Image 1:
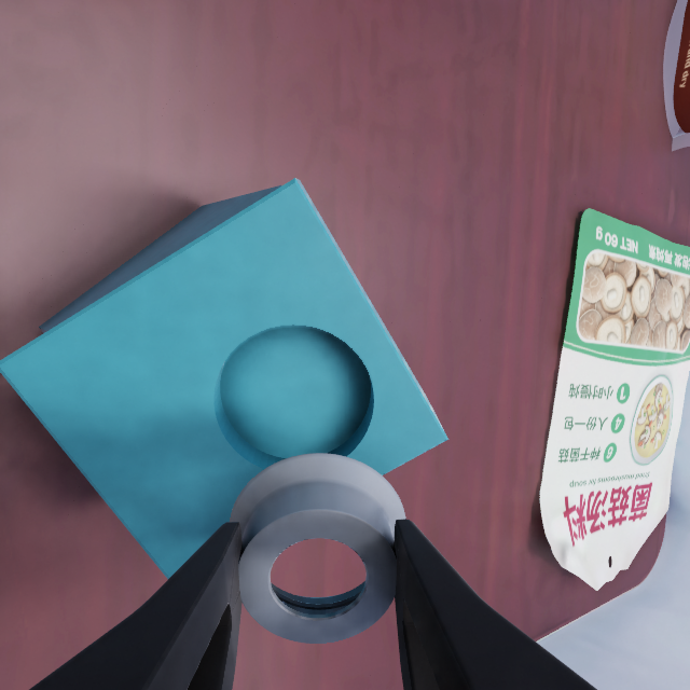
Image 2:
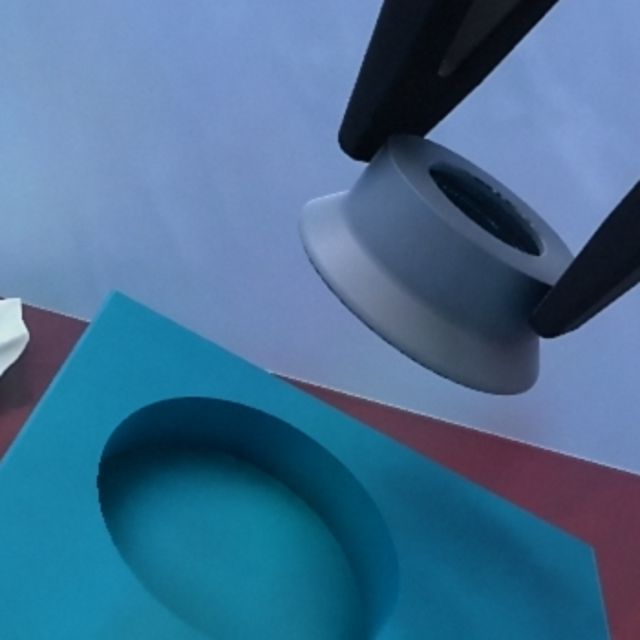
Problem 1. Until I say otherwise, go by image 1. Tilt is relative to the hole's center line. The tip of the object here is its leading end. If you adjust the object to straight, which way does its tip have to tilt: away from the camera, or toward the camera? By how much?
Away from the camera, 2 degrees
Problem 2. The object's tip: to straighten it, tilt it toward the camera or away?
Away, by 2°.
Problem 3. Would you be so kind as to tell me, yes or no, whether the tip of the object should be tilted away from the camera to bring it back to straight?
Yes
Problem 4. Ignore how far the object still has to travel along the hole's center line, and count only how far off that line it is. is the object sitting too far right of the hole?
yes
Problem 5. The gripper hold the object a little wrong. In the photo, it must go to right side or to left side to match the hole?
Left side
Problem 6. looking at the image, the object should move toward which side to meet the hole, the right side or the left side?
the left side
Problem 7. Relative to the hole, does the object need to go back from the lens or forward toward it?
Forward toward the lens, 18.4 mm.
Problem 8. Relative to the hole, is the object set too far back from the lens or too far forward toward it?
Too far back from the lens, 18.4 mm.
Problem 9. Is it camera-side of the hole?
No.
